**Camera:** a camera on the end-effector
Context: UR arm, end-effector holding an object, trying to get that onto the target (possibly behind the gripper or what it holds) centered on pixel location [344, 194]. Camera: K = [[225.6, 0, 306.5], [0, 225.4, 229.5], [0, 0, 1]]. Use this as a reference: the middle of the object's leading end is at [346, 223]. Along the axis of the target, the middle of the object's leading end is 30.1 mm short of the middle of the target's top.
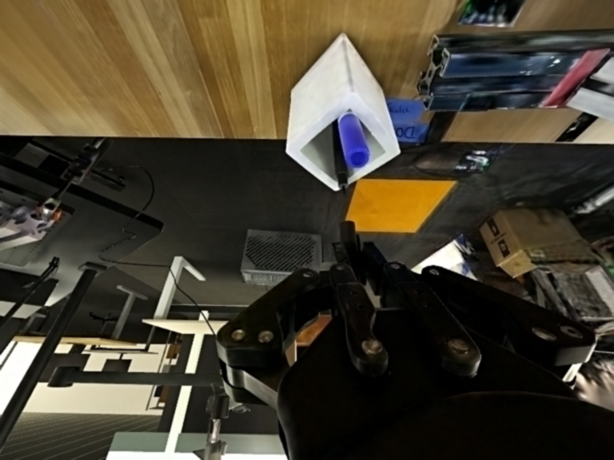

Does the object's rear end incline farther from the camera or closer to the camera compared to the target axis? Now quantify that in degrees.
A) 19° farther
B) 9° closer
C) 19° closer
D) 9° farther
D
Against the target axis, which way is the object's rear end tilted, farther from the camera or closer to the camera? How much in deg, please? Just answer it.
farther, 9°
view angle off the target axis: 50°
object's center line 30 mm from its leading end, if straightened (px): [349, 257]
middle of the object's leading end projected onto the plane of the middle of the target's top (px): [344, 195]
